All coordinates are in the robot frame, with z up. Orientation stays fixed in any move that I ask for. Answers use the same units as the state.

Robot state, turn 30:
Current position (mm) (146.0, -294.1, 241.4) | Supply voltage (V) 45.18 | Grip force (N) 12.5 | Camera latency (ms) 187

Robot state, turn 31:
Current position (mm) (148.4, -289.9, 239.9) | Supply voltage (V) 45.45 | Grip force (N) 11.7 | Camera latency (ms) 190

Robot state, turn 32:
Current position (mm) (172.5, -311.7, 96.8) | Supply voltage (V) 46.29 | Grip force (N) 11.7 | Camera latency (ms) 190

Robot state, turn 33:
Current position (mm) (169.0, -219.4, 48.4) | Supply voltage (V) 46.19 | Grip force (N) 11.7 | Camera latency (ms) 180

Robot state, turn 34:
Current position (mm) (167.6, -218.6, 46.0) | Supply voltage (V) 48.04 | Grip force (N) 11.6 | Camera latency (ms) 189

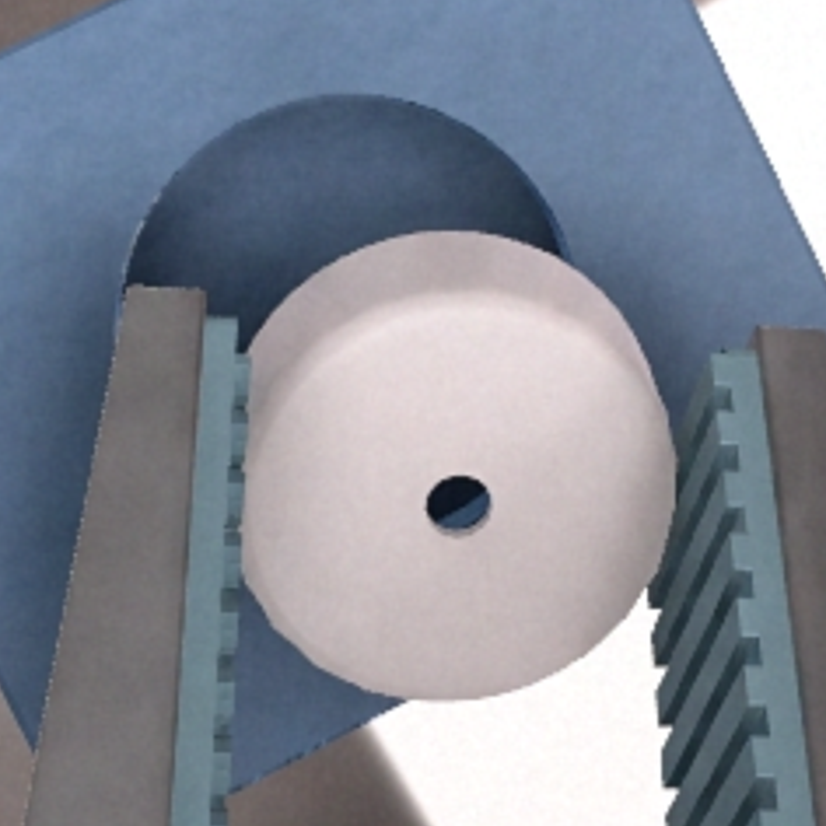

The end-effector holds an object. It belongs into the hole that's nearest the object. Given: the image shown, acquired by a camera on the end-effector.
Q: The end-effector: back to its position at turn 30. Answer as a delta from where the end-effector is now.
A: (-21.6, -75.5, 195.4)
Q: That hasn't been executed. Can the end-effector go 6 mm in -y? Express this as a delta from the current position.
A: (0.0, -6.0, 0.0)
